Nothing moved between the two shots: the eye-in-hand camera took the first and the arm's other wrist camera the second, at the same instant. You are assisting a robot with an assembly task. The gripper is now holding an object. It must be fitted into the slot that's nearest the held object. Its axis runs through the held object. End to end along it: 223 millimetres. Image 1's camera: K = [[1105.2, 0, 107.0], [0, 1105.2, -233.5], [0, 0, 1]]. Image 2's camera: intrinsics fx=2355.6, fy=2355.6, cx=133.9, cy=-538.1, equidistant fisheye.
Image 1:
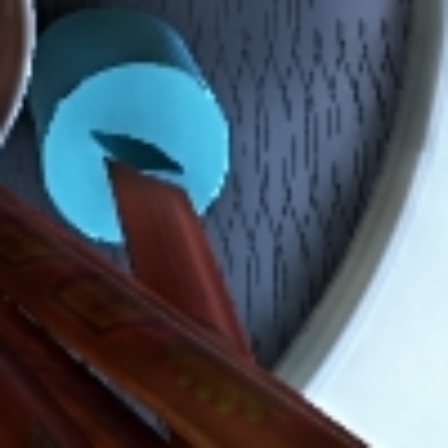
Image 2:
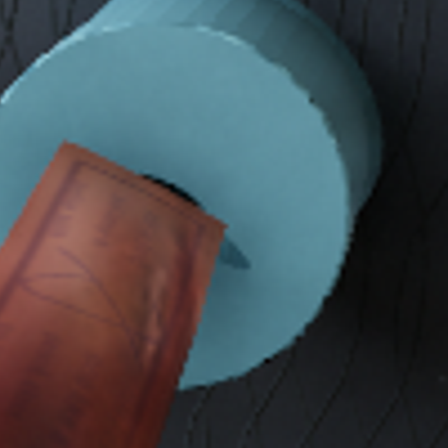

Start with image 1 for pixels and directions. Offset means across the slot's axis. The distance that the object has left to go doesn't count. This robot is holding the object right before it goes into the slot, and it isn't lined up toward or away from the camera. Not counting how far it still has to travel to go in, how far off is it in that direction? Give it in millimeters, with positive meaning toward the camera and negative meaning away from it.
-4.7 mm

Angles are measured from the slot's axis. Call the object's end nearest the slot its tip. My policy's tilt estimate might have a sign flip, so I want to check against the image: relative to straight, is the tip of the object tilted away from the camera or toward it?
The tip is tilted away from the camera.

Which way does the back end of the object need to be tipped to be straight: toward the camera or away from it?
The back end needs to be tipped away from the camera.
